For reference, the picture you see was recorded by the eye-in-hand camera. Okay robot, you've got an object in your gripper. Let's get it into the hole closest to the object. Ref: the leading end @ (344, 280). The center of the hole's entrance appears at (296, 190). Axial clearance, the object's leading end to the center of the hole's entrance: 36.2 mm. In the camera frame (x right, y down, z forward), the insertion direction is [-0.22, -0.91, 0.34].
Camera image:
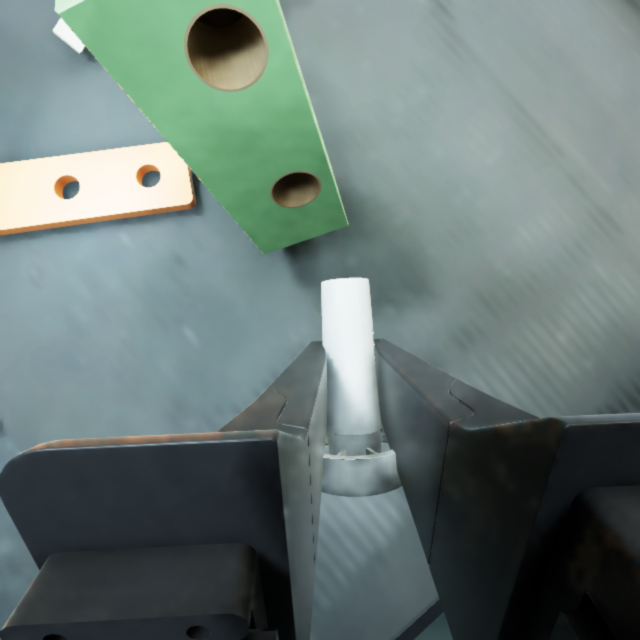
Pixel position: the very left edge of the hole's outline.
(272, 197)
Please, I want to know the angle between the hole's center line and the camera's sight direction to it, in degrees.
50
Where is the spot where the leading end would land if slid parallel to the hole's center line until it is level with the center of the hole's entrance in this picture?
(317, 181)
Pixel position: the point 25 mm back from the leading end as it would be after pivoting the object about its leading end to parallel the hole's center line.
(367, 364)
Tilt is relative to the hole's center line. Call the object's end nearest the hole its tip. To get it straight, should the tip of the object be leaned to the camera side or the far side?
Lean it 19° to the far side.
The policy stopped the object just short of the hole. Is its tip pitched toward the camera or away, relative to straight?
Its tip is pitched toward the camera.
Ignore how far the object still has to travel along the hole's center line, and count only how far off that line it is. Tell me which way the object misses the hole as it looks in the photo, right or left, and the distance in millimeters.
Right, 7 millimeters
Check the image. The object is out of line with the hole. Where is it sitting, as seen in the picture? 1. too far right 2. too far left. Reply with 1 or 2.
1
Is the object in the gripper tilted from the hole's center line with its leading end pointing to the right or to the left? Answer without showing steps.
Right
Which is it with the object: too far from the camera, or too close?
Too close to the camera, 1 mm.
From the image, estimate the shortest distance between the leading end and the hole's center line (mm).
7
